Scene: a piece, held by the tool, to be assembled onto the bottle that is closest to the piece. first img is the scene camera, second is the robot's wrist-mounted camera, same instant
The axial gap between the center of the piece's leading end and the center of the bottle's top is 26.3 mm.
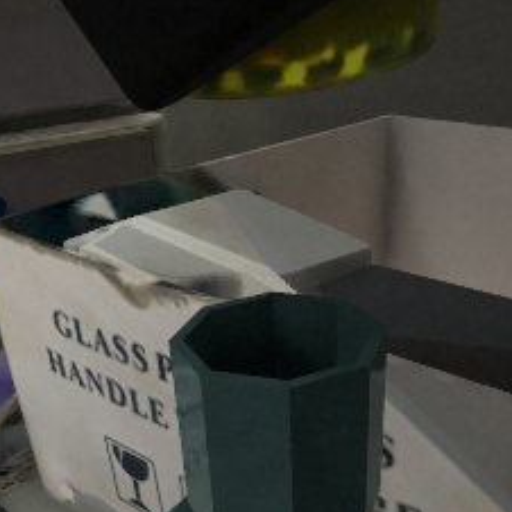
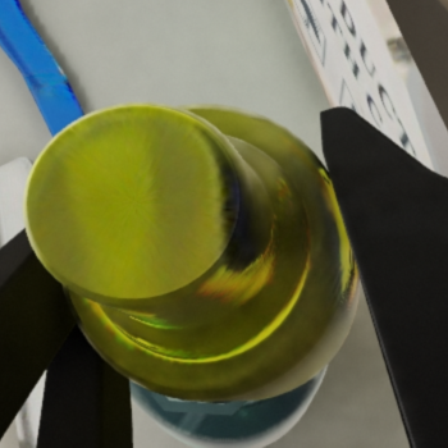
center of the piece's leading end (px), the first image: (291, 60)
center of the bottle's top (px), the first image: (280, 333)
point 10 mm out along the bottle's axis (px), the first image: (277, 244)
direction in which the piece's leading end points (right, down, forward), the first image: [0.13, 0.81, 0.58]
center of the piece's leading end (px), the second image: (236, 271)
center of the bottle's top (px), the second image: (202, 330)
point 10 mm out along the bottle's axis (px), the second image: (198, 325)
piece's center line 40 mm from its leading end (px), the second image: (158, 221)
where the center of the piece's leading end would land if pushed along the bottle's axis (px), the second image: (238, 293)
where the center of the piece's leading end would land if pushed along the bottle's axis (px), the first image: (297, 307)
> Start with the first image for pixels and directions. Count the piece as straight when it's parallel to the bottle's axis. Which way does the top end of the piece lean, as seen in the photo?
Left
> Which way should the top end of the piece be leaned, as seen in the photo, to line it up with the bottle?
Right
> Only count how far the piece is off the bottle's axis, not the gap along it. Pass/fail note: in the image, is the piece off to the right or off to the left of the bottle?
Off to the right
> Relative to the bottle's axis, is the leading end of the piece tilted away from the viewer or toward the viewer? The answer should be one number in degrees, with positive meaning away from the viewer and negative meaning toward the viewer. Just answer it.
5
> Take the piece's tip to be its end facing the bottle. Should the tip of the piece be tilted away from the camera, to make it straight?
No
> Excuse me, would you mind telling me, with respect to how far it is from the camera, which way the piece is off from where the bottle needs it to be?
Too far from the camera
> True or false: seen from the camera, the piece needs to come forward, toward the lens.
True
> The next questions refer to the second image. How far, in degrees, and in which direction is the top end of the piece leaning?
8° to the left
